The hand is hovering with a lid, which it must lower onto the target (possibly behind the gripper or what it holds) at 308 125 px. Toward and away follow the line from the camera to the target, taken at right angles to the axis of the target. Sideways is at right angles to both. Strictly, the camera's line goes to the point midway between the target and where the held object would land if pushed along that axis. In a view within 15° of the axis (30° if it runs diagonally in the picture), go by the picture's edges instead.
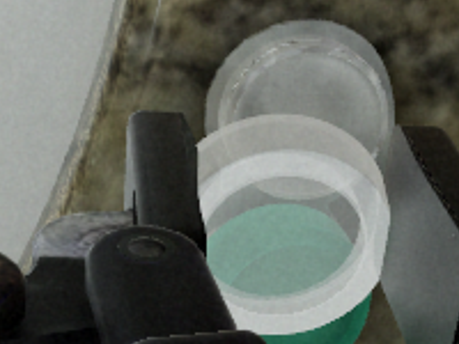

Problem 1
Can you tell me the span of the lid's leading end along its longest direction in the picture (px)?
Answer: 227 px
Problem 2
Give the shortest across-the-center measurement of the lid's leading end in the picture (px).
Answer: 190 px
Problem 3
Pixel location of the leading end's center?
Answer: (272, 213)
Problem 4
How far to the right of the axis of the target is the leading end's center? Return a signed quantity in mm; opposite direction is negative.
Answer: -11.4
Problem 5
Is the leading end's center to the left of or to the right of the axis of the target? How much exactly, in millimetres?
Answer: left, 11.4 mm
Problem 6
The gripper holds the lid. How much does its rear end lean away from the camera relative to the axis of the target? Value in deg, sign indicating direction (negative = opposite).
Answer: 1.7
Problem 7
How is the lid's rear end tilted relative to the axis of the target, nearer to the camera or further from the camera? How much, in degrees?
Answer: further, 1.7°
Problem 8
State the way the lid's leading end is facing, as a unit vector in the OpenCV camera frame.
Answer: [0.01, -0.46, 0.89]
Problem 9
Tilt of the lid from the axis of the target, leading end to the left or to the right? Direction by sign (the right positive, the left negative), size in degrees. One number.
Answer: 7.3
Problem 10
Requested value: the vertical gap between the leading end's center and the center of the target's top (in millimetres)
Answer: 28.7 mm
